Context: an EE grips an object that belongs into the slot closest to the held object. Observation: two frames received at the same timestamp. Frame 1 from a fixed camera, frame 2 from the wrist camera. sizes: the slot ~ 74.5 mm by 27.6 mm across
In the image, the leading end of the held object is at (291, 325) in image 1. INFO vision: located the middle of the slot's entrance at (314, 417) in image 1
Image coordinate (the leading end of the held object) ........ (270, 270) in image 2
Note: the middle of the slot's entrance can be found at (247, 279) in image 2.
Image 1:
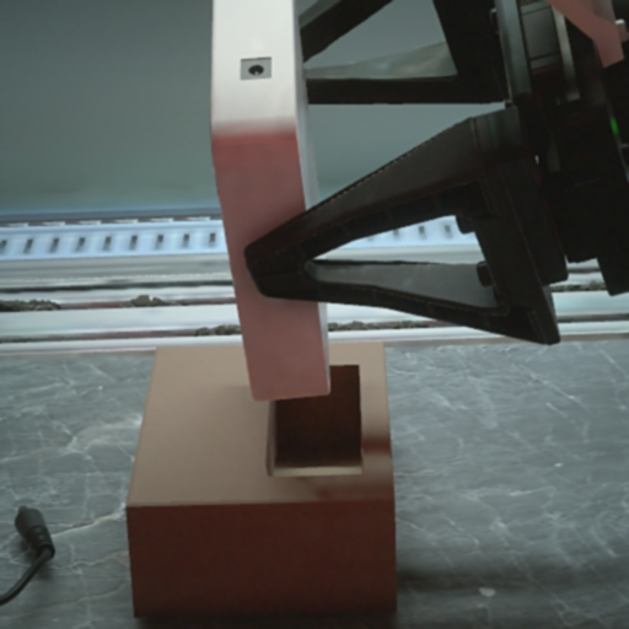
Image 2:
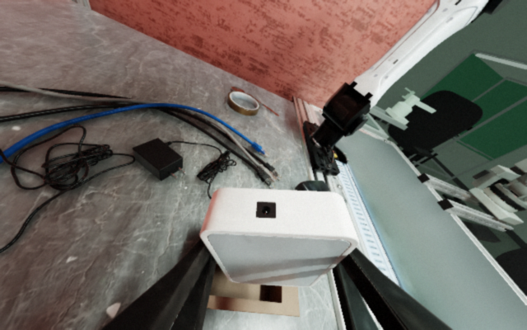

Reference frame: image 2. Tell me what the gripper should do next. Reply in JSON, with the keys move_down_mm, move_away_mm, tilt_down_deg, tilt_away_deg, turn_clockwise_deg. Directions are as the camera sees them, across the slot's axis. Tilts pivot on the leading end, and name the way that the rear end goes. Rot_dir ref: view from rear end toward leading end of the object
{"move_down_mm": 1.0, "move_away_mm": -14.6, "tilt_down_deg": 11, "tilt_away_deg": 20, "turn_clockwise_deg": 0}
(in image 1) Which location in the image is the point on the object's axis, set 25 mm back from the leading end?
(282, 265)
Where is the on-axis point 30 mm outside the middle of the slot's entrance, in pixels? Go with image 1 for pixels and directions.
(311, 324)
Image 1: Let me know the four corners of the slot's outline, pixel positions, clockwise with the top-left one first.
(271, 366), (359, 364), (363, 474), (264, 477)
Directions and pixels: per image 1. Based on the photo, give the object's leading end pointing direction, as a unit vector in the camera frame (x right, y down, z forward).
[0.09, 0.70, 0.71]
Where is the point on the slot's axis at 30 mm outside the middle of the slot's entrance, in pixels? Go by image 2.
(258, 275)
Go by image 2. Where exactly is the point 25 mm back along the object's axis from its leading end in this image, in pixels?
(271, 261)
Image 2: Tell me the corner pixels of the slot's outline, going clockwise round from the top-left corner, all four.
(212, 257), (281, 268), (282, 303), (203, 294)
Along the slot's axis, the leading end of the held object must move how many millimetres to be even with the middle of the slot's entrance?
24.3 mm
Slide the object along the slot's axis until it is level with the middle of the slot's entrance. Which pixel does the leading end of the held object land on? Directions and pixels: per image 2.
(260, 273)
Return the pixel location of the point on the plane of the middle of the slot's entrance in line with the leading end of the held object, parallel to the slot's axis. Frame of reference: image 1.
(293, 398)
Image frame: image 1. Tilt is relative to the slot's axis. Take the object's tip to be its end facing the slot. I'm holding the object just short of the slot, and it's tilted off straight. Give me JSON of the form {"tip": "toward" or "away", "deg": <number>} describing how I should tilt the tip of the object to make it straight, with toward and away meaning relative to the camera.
{"tip": "toward", "deg": 23}
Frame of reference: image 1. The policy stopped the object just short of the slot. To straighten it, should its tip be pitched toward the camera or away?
Its tip should be pitched toward the camera.
